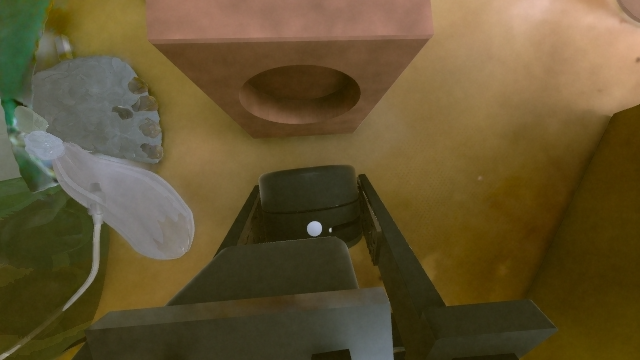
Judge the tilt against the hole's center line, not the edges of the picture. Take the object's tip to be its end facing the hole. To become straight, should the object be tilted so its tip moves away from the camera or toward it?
It should be tilted so its tip moves away from the camera.
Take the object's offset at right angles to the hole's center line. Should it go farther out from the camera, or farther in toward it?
Farther in toward the camera, 20 mm.
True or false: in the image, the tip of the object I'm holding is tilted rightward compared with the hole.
False
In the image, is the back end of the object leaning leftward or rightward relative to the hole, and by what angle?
Rightward, 2.4°
